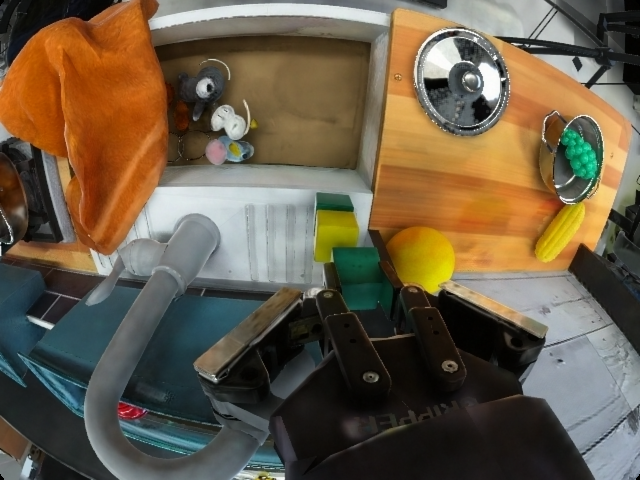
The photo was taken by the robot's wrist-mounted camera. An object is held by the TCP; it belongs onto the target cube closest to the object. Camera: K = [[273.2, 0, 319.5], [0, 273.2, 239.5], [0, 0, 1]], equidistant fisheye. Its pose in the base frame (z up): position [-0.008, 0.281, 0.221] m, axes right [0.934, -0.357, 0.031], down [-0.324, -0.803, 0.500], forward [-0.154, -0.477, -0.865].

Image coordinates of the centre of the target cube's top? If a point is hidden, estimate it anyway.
[336, 246]
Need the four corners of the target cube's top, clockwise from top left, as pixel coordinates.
[317, 226], [359, 229], [353, 264], [314, 262]
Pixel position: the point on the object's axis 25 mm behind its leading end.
[356, 292]
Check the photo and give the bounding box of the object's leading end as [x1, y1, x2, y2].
[328, 246, 376, 275]
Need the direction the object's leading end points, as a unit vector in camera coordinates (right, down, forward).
[-0.05, -0.69, 0.72]
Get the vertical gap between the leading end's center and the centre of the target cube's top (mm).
12.1 mm
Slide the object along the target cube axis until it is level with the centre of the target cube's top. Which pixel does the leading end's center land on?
[349, 252]
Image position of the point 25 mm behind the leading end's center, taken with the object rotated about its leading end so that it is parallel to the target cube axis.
[356, 285]
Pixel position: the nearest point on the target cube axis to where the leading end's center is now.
[337, 256]
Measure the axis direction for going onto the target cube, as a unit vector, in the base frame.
[0.00, 0.00, -1.00]
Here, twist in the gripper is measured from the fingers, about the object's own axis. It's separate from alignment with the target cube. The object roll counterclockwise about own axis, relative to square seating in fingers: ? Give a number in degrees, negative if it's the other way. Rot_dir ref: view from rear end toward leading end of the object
-2
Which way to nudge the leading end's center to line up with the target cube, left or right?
Left
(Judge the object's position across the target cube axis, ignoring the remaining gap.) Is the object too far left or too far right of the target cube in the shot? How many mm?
Right, 8.3 mm
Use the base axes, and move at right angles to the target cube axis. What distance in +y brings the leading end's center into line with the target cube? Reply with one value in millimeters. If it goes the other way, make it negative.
8.1
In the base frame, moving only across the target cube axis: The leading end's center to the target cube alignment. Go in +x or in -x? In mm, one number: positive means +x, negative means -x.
-7.1
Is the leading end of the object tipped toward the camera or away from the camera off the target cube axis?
Toward
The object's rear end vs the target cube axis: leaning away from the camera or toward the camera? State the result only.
Away
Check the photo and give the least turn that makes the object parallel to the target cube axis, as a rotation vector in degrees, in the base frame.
[-14, 4, 0]
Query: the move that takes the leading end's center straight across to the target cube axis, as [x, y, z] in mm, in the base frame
[-7.1, 8.1, 0.0]
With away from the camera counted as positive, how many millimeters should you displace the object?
-6.9 mm
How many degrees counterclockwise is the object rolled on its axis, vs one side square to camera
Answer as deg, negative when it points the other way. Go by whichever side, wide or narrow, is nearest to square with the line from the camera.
-14
